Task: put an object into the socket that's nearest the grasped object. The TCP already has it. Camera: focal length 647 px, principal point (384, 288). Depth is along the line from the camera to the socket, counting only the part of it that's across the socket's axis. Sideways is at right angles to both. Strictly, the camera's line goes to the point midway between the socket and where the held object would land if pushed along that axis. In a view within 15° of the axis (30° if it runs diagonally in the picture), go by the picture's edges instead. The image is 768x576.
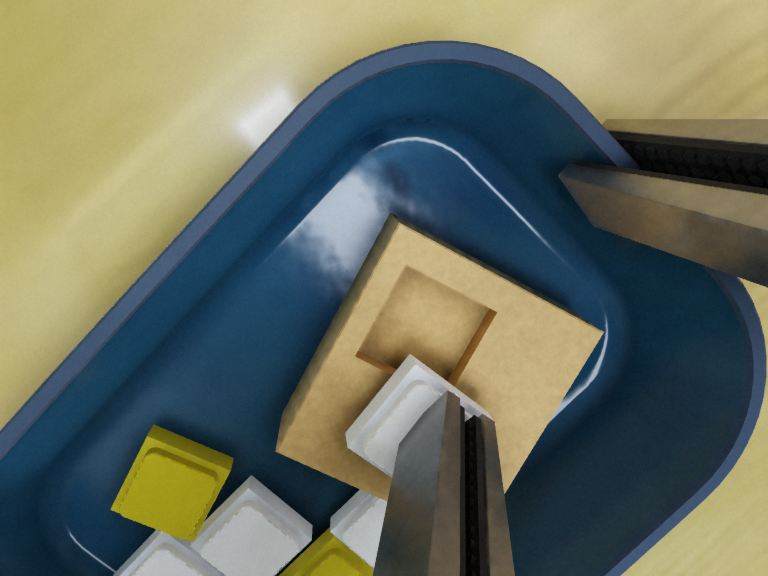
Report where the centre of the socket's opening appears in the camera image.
(426, 334)
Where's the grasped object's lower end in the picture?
(416, 421)
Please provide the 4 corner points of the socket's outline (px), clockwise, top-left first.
(405, 264), (497, 312), (445, 400), (354, 356)
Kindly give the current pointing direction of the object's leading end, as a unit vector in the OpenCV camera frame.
[-0.12, -0.21, 0.97]
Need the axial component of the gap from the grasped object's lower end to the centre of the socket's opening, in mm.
10 mm
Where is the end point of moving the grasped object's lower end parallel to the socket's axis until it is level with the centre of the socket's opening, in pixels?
(412, 408)
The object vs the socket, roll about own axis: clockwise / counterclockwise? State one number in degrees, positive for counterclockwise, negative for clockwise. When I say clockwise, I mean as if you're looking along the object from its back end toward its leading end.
-10
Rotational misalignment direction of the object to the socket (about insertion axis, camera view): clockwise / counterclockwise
clockwise
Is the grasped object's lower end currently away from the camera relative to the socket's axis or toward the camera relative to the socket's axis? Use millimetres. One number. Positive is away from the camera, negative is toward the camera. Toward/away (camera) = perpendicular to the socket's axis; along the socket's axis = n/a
21
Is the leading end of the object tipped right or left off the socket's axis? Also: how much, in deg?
Left, 2°
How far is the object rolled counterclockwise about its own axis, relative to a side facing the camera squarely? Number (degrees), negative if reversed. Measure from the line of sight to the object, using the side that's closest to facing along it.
29
